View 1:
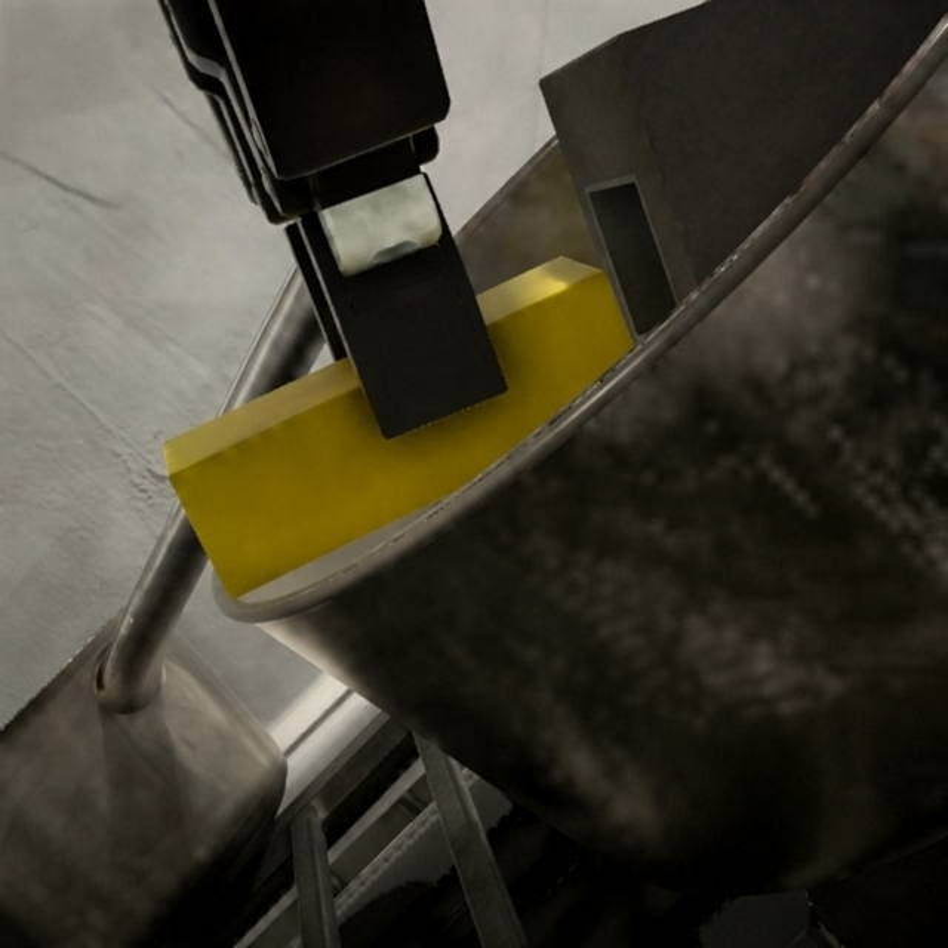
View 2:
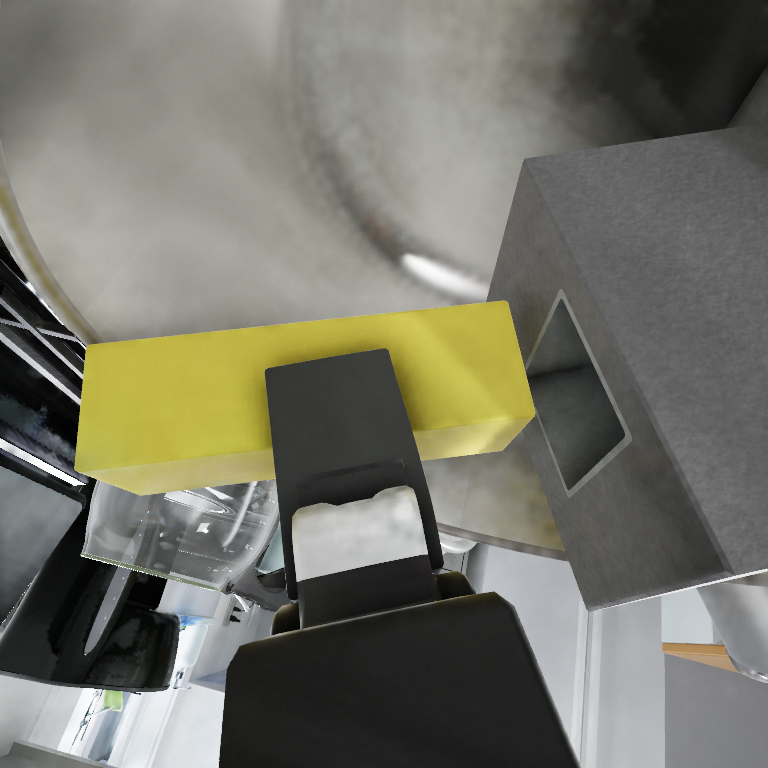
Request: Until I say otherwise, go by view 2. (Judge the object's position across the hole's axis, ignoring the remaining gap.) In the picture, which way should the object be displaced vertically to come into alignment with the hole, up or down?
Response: Down
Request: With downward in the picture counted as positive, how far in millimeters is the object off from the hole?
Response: -6.2 mm
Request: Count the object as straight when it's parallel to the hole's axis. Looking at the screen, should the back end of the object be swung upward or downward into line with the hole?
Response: downward
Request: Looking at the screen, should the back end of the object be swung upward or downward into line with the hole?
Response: downward
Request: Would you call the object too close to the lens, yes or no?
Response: No
